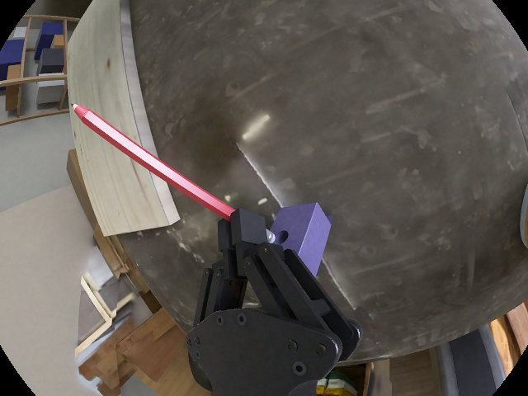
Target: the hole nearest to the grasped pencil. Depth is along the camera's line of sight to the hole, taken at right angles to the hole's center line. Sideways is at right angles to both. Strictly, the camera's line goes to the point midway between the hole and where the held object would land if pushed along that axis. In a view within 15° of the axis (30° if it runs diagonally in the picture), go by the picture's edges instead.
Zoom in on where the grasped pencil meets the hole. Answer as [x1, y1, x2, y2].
[230, 190, 330, 290]
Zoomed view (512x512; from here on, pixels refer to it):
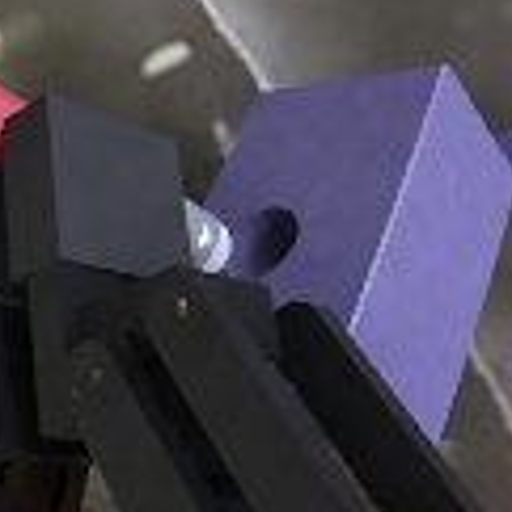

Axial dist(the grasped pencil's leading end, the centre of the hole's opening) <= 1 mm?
Yes
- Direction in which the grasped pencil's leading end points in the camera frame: [0.70, 0.51, 0.50]
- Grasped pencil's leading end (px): [214, 254]
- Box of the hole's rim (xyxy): [222, 207, 298, 279]
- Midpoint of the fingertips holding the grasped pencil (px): [50, 118]

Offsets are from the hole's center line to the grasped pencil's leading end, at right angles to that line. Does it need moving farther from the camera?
No.

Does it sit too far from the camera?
Yes.

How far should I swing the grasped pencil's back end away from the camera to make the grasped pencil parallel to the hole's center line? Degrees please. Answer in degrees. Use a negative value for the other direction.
2
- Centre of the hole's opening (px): [259, 242]
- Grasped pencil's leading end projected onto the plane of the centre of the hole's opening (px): [217, 258]

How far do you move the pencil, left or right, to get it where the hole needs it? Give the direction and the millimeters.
4.9 mm right

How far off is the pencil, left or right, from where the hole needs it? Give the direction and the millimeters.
4.9 mm left

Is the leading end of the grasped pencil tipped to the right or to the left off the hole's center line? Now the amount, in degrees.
13 degrees right
